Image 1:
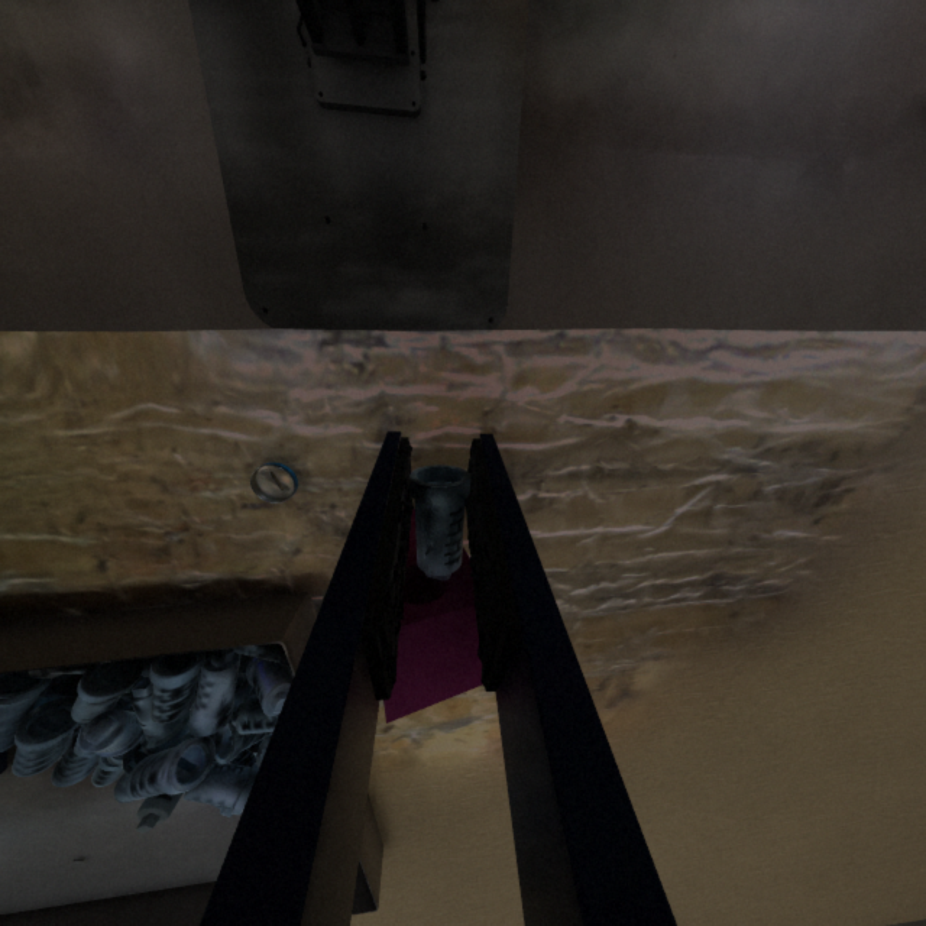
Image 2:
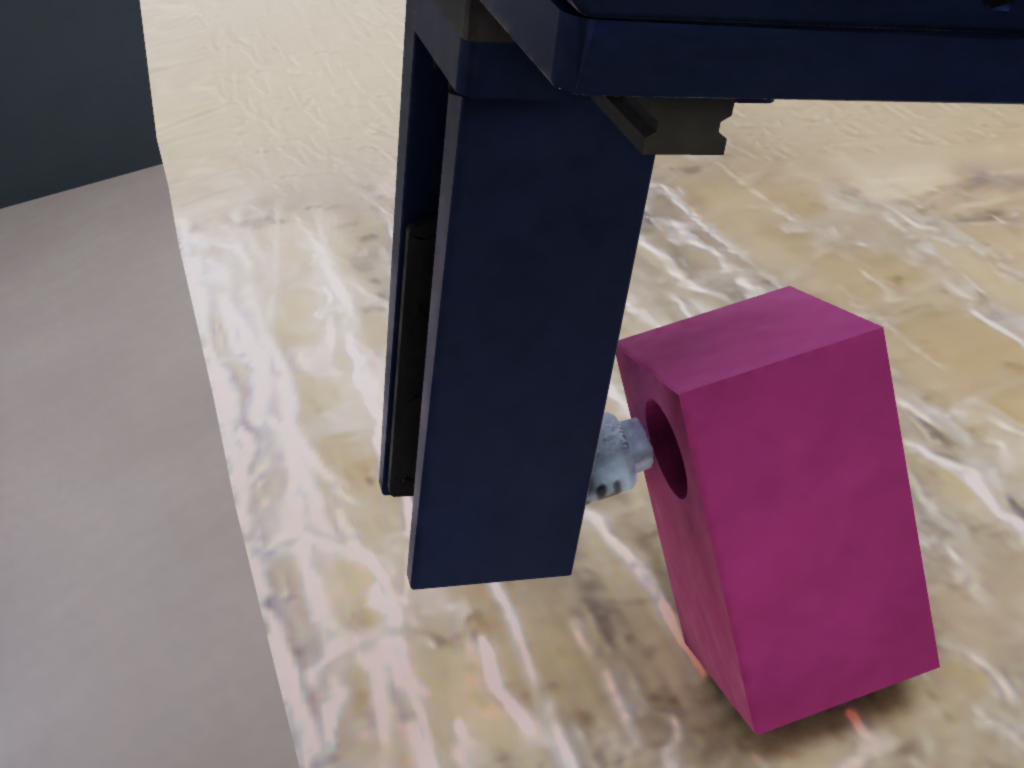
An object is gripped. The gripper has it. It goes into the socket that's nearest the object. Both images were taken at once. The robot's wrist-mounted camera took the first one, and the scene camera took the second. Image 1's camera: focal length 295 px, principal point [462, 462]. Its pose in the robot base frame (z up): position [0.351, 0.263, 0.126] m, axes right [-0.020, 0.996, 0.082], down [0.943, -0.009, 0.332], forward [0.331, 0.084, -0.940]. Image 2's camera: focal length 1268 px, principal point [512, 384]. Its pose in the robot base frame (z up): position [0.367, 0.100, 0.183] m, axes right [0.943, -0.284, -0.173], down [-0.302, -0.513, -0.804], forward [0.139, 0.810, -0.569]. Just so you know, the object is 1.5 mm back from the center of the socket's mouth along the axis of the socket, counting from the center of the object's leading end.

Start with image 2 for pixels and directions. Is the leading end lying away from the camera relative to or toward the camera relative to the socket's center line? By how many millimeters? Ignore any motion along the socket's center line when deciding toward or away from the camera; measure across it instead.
Away, 5.6 mm

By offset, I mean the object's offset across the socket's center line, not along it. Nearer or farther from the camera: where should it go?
nearer

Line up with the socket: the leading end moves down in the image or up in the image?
Down

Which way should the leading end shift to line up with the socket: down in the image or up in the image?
Down

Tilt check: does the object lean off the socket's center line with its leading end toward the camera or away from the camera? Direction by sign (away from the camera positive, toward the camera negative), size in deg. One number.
-1
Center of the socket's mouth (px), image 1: [421, 582]
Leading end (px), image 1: [439, 573]
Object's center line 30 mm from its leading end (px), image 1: [440, 485]
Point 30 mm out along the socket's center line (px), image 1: [418, 494]
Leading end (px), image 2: [645, 441]
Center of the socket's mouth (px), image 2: [665, 449]
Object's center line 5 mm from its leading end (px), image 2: [618, 450]
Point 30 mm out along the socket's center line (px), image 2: [494, 506]
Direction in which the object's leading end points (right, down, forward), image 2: [0.95, -0.30, 0.13]
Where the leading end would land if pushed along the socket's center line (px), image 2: [654, 438]
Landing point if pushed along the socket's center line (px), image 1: [439, 577]
